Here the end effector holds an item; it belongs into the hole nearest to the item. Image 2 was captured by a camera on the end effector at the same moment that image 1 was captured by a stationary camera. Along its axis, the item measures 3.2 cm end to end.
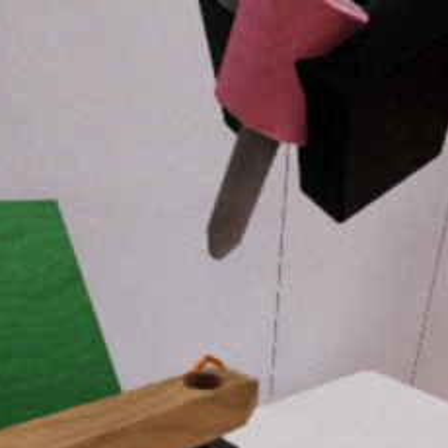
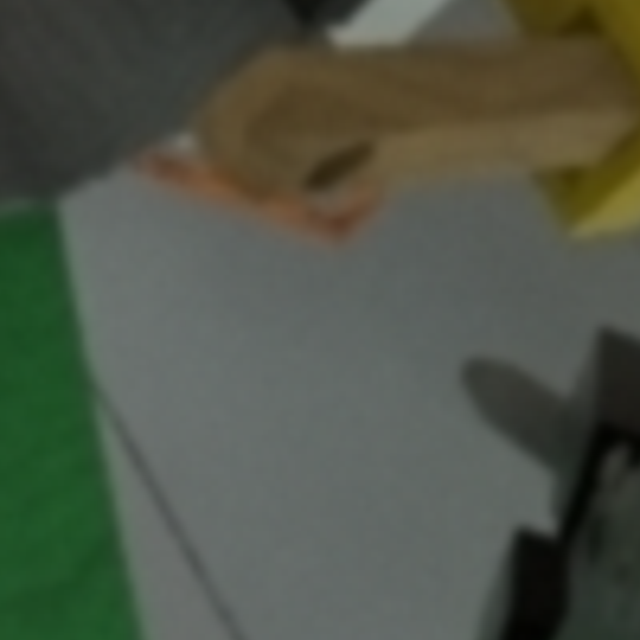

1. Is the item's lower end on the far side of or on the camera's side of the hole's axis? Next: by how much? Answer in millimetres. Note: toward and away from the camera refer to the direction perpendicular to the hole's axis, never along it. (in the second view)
2.0 mm to the camera's side

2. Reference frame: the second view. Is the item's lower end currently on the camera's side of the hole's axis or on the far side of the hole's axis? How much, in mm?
2.0 mm to the camera's side

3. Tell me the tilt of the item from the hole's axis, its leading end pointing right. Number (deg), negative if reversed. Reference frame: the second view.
-19

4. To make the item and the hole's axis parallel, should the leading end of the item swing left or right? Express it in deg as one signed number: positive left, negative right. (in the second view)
-19

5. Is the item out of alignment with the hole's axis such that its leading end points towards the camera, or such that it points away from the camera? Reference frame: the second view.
Away
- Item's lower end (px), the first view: [215, 257]
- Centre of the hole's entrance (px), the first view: [203, 381]
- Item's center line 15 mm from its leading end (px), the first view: [253, 153]
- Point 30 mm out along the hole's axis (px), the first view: [200, 179]
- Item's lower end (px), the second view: [466, 367]
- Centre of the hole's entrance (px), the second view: [340, 166]
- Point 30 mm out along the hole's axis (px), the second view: [532, 483]
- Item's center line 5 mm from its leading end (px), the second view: [513, 401]
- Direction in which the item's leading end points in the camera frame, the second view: [-0.72, -0.54, 0.43]
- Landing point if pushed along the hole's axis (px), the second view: [339, 156]
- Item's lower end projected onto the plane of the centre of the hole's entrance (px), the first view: [215, 382]

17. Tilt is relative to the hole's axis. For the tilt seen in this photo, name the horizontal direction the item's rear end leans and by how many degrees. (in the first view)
Right, 18°
